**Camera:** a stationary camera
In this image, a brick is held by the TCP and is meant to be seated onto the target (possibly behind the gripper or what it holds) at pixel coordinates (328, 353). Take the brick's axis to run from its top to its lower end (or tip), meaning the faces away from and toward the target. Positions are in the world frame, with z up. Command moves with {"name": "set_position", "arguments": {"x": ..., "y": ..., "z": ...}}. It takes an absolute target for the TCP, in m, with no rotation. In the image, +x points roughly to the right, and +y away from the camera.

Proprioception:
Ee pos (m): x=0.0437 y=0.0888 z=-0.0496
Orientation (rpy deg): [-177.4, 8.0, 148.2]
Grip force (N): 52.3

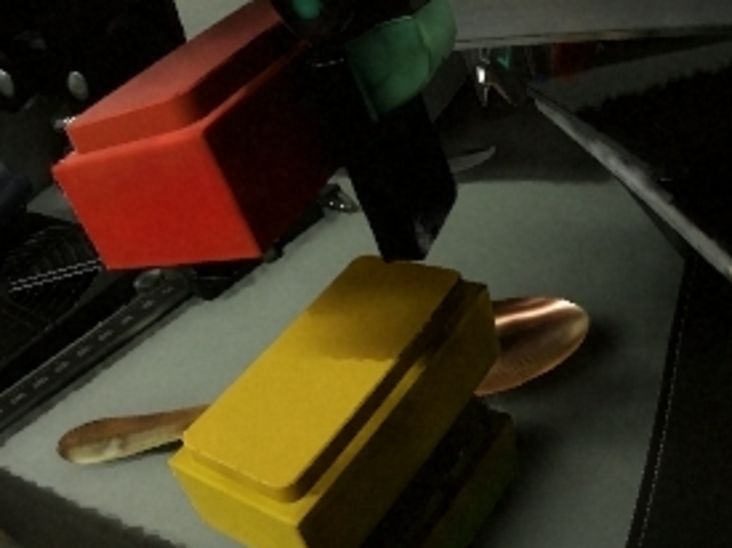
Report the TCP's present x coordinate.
0.0437
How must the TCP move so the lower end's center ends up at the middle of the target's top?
{"name": "set_position", "arguments": {"x": 0.0407, "y": 0.0786, "z": -0.0848}}
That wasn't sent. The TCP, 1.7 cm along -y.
{"name": "set_position", "arguments": {"x": 0.0437, "y": 0.0718, "z": -0.0496}}
